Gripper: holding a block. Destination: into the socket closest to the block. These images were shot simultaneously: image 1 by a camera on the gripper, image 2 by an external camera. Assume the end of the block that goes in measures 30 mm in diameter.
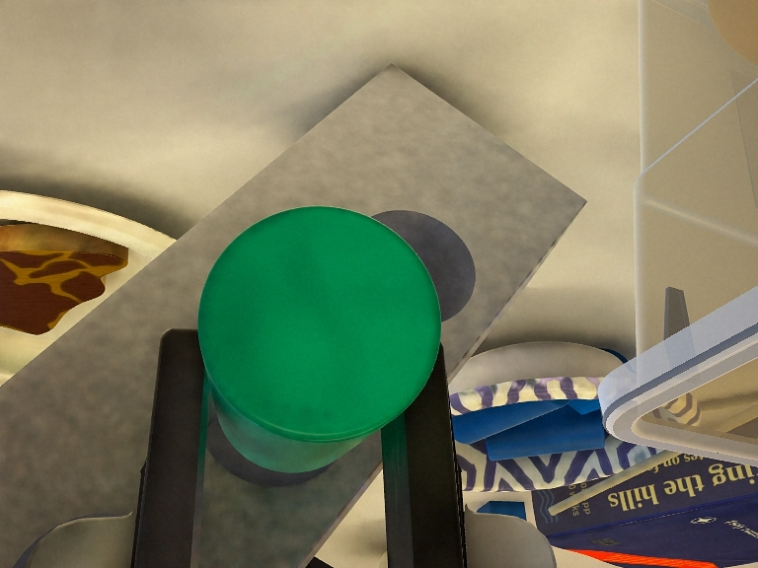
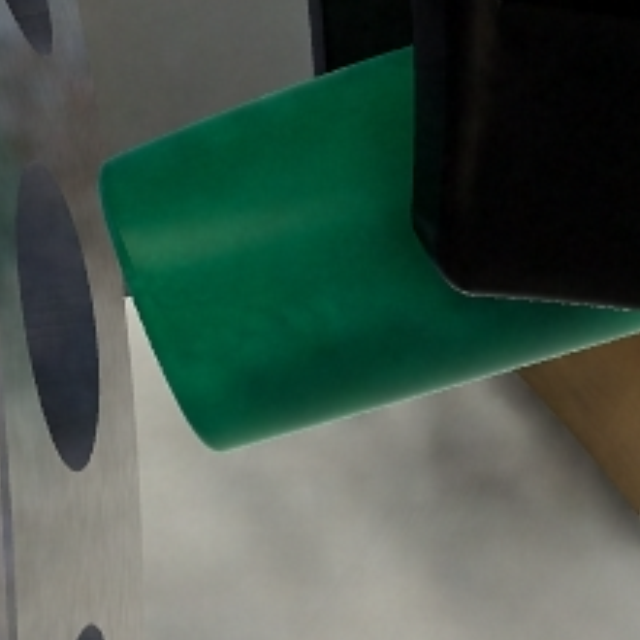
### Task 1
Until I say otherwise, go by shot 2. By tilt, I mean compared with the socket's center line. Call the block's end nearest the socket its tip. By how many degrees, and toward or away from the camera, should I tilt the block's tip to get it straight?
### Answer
4 degrees, toward the camera.
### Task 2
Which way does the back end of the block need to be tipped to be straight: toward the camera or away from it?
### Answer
The back end needs to be tipped away from the camera.
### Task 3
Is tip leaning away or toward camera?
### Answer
away
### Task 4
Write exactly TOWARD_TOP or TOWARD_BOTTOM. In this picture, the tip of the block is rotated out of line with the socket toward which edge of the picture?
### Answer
TOWARD_BOTTOM
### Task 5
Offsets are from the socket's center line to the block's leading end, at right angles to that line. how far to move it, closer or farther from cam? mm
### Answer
farther, 2 mm
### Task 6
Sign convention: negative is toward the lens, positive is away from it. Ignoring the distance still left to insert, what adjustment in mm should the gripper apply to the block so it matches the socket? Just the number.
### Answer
2
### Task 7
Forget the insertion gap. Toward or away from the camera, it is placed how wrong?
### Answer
Too much toward the camera
